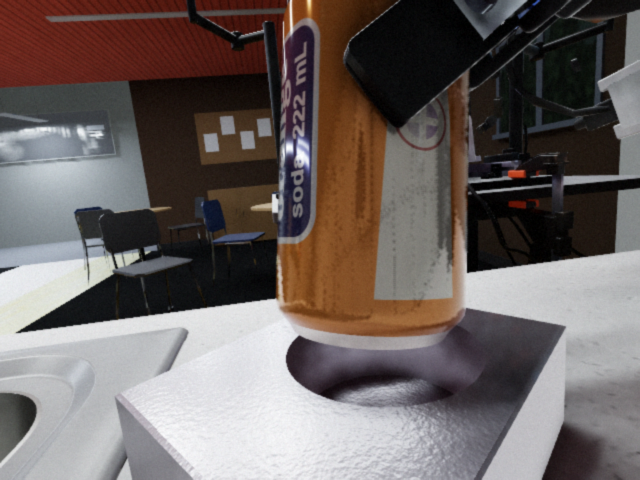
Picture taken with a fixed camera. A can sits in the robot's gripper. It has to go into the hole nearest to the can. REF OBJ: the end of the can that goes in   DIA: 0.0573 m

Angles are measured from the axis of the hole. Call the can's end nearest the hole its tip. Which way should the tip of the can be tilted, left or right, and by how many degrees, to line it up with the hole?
Right, 5 degrees
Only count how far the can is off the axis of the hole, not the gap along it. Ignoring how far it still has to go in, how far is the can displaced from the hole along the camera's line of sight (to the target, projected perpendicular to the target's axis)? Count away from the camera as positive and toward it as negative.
-2.2 mm
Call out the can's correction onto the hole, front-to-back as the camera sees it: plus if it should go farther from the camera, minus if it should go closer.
+2.2 mm
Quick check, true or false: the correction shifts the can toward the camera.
False
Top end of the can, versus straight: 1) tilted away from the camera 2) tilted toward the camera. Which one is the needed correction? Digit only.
2
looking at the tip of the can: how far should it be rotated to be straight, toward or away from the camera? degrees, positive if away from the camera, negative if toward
+12°
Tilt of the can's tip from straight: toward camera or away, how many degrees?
Toward, 12°
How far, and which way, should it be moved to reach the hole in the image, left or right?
3.9 mm right
